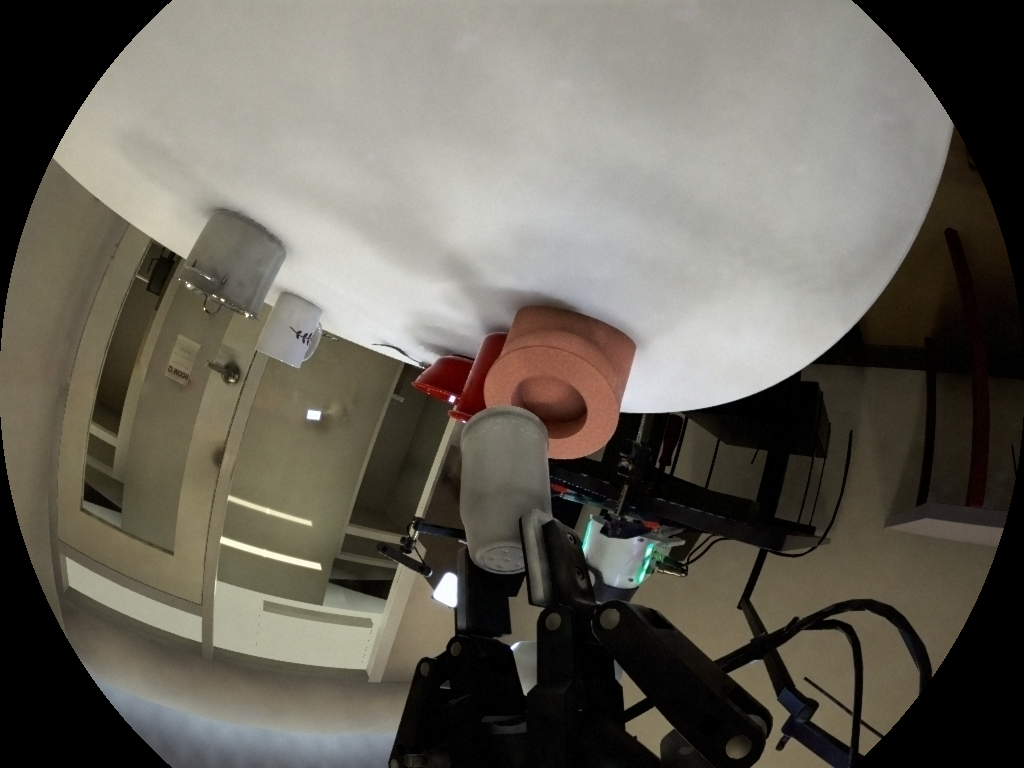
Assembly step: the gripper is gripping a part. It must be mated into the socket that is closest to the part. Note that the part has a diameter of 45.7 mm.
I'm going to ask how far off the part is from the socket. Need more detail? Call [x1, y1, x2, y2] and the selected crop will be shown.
[350, 300, 650, 600]
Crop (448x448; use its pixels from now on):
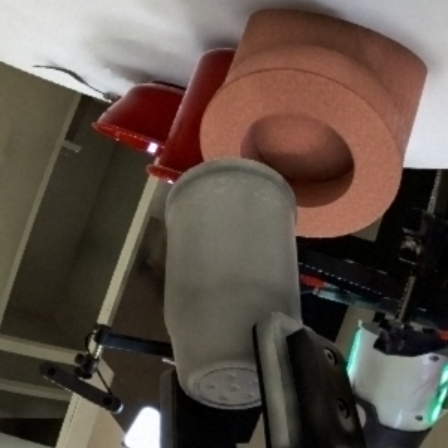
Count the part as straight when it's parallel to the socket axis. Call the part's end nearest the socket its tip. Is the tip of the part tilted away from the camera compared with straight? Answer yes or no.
yes
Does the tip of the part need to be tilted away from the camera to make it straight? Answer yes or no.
no
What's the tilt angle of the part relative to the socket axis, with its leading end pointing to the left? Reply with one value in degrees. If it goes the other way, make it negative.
18
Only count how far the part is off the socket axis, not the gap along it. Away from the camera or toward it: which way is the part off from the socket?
toward
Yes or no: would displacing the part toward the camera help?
No
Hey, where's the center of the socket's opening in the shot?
(296, 162)
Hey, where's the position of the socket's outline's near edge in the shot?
(318, 119)
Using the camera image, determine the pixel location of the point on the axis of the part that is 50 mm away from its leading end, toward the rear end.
(232, 321)
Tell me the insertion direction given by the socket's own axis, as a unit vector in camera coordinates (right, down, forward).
[0.34, -0.54, 0.77]
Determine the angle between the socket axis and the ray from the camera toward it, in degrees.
41°
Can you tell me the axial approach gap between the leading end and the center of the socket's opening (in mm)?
42.5 mm
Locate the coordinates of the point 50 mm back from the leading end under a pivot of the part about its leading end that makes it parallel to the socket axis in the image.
(170, 321)
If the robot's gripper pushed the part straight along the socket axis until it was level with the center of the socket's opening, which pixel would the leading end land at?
(268, 142)
